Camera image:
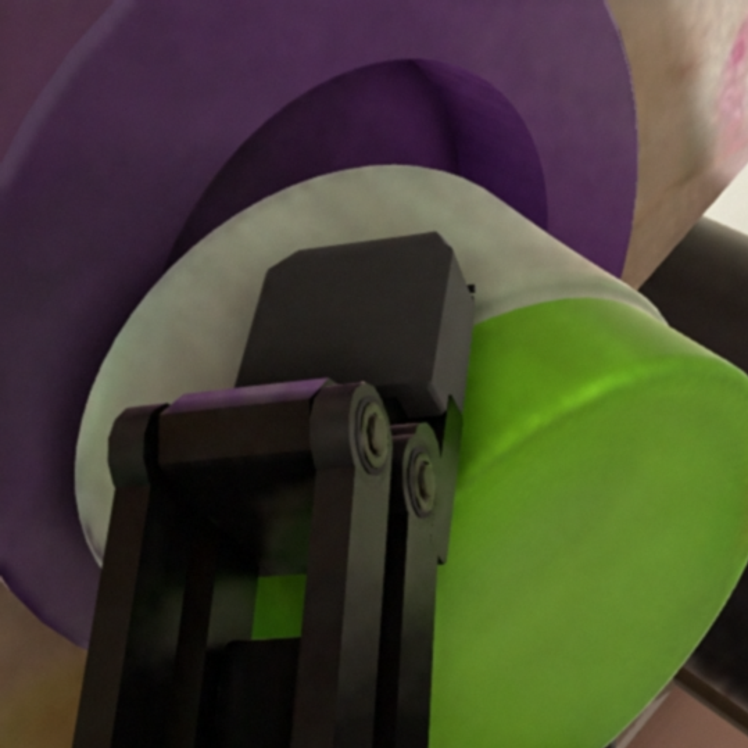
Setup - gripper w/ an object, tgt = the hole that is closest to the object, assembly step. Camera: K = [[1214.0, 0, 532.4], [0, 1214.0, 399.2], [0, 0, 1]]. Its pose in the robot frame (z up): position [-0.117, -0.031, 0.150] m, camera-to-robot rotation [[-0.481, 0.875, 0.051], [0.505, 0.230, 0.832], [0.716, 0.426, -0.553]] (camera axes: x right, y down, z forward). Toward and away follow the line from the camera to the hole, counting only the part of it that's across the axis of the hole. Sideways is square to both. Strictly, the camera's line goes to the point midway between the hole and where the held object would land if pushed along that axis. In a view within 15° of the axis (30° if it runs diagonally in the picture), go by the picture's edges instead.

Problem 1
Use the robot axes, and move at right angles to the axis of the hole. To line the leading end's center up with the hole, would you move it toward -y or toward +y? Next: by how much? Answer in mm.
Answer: +y, 7.0 mm
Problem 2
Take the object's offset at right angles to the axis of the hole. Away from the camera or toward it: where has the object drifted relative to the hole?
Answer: Toward it
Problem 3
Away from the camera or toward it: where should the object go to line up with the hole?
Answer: Away from it
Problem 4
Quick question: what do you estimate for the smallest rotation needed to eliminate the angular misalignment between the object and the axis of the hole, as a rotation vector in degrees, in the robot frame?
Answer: [-3, -8, 0]
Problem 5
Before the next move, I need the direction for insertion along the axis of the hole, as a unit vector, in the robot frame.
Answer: [0.00, 0.00, -1.00]
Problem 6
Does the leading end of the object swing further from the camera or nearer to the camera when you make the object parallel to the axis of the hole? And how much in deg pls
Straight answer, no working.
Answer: nearer, 1.8°
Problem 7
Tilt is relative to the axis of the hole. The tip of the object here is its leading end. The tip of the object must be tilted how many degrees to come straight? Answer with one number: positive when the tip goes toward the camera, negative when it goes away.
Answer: +1.8°
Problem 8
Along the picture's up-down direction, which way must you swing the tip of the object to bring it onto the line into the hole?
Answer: Downward
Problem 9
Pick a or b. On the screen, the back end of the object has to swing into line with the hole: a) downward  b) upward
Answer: b
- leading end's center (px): (319, 395)
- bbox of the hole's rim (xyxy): [142, 58, 547, 540]
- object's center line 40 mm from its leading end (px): (510, 589)
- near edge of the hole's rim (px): (198, 192)
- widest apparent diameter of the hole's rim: 520 px
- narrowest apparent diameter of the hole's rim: 353 px
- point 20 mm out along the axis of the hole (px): (474, 377)
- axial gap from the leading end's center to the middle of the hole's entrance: 5.0 mm
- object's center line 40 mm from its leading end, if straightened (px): (545, 550)
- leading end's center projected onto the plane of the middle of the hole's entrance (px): (295, 379)
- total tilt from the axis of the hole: 8.1°
